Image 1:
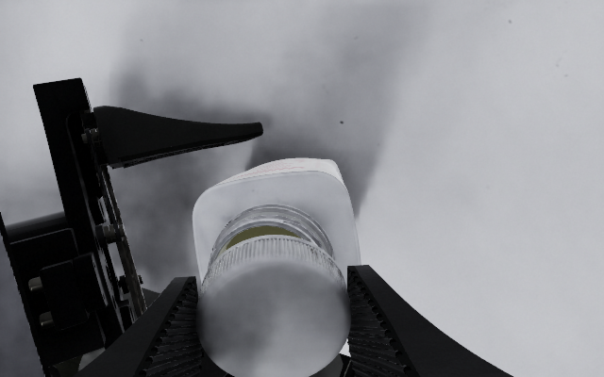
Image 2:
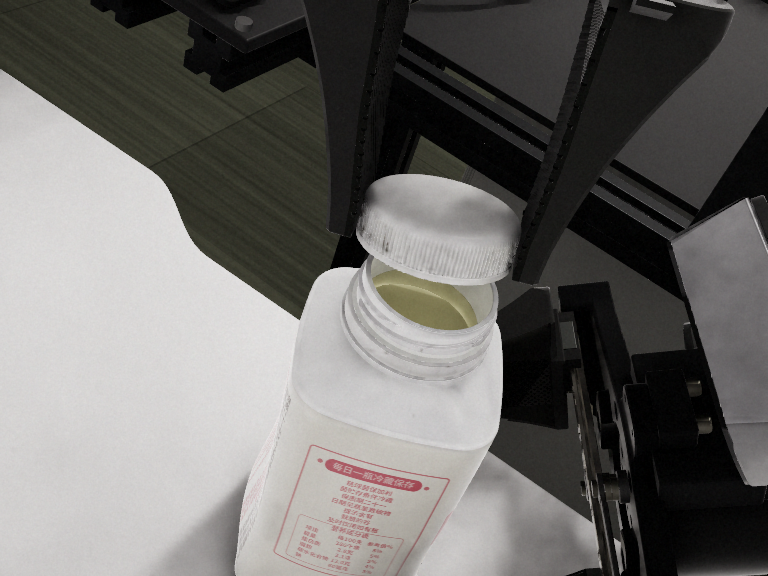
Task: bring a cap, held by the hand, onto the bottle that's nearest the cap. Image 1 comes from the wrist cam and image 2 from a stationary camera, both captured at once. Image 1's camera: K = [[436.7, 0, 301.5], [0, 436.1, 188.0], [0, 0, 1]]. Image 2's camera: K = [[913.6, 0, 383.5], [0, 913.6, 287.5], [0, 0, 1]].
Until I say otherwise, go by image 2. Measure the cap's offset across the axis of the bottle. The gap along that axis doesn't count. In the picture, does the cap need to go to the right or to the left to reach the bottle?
It needs to go to the right.
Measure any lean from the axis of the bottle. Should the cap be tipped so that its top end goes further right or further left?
right
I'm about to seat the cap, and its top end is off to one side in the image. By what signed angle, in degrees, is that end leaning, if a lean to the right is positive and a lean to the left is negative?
-7°
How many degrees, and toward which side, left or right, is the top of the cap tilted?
7 degrees, left
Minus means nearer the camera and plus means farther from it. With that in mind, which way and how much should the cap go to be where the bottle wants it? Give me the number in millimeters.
-2 mm
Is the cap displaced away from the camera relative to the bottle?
Yes
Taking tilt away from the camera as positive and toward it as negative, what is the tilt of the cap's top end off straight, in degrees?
+14°
